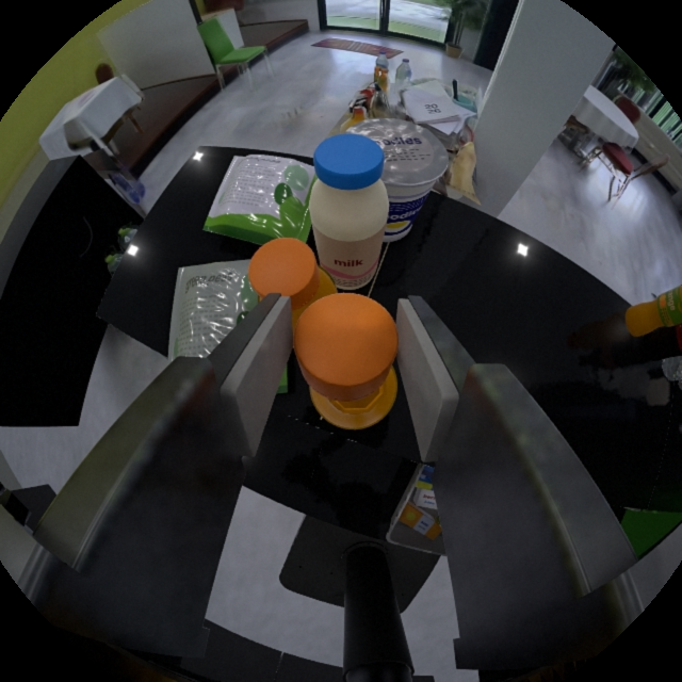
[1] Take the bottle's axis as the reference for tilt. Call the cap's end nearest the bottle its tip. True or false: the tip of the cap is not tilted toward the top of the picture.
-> True
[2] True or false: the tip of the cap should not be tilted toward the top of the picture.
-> False
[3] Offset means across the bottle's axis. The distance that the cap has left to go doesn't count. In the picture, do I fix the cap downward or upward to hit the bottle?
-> Fix it downward in the picture.
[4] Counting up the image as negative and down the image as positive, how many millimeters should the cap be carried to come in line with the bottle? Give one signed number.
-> +8.0 mm
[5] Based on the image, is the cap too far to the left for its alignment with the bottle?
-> Yes
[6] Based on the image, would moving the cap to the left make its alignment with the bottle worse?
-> Yes
